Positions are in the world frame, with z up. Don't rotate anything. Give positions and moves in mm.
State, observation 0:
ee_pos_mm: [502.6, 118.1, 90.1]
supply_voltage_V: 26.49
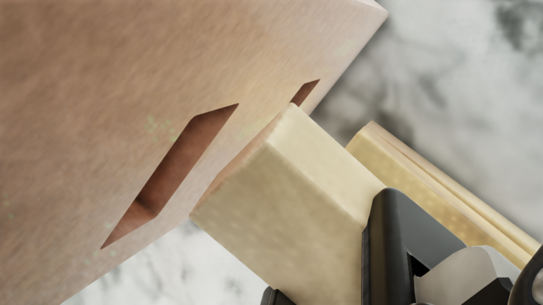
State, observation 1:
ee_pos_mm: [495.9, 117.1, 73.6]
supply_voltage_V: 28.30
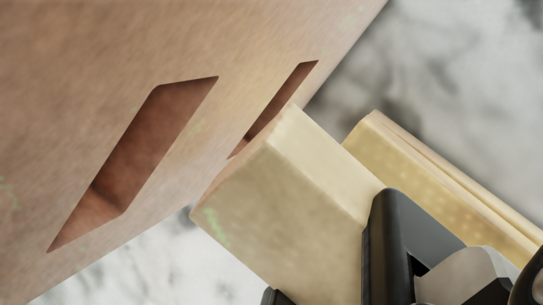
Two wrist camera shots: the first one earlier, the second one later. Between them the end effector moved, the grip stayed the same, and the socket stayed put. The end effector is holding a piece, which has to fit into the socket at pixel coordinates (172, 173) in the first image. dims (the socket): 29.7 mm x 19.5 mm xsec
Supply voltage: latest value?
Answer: 28.30 V
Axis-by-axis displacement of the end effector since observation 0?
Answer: [-6.7, -1.0, -16.5]
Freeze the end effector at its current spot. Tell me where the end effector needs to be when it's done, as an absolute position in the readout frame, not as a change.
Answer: [495.9, 117.1, 73.6]
